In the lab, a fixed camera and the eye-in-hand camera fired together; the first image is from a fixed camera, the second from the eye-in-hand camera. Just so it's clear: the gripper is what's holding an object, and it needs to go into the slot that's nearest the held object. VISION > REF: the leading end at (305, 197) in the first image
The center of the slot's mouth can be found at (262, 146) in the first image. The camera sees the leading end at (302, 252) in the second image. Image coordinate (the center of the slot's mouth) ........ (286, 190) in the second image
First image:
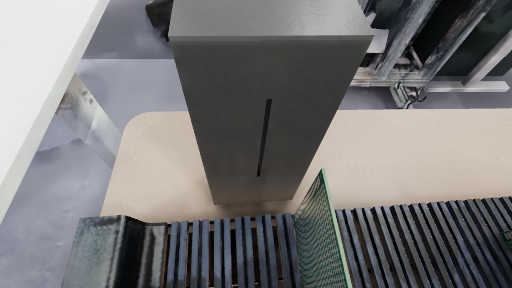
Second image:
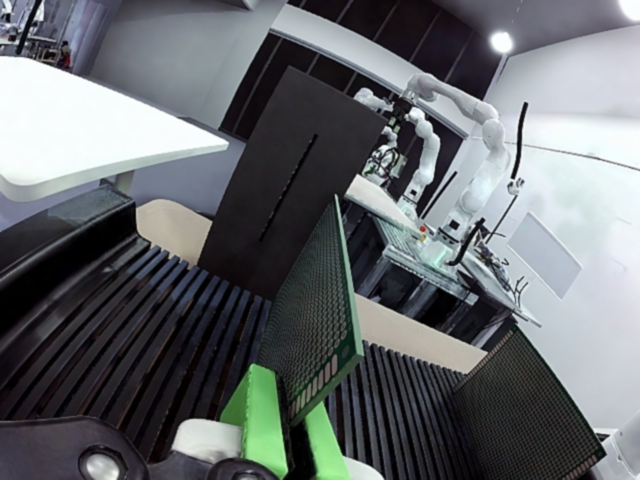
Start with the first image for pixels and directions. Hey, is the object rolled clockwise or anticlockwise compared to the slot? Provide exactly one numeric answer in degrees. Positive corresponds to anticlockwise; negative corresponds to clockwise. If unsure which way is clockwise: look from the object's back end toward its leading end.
0

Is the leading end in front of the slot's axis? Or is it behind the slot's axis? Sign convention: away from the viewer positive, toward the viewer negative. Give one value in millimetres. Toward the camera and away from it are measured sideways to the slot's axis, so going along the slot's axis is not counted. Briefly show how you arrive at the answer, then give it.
The first image: leading end at (305, 197), slot at (262, 146)
The second image: leading end at (302, 252), slot at (286, 190)
Let g be the gap along the axis, d the offset away from the first image's camera, and s the offset to the right in the first image
s ≈ 20.4 mm
In the first image it looks 33.6 mm out along the axis: 0.86 g + 0.51 d - 0.04 s = 33.6
In the second image it looks 26.9 mm out along the axis: 0.24 g + 0.94 d - 0.24 s = 26.9
Solving: g = 23.5 mm, d = 27.8 mm
So: 27.8

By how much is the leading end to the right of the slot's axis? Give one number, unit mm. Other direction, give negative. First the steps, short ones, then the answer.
Leading end at (305, 197), slot at (262, 146)
Gap along the axis ≈ 23.6 mm
Pushed straight in, it lands at (298, 163)
Its miss has a component of 33.1 px to the right
Scale that way ≈ 1.63 px/mm
Offset = 33.1 / 1.63 = 20.3 mm
So: 20.3
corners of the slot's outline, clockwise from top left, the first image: (266, 99), (272, 99), (260, 176), (256, 176)
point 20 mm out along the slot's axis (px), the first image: (266, 178)
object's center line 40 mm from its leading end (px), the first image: (318, 270)
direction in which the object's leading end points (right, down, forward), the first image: [-0.06, -0.84, 0.53]
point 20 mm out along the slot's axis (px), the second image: (281, 197)
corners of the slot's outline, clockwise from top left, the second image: (314, 133), (318, 135), (261, 242), (258, 240)
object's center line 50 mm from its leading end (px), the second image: (294, 298)
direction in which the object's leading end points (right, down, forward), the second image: [0.02, -0.37, 0.93]
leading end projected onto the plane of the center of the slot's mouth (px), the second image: (304, 237)

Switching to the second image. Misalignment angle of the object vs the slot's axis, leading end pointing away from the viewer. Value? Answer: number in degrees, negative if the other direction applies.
1

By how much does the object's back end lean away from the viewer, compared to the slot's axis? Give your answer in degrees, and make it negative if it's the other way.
-1
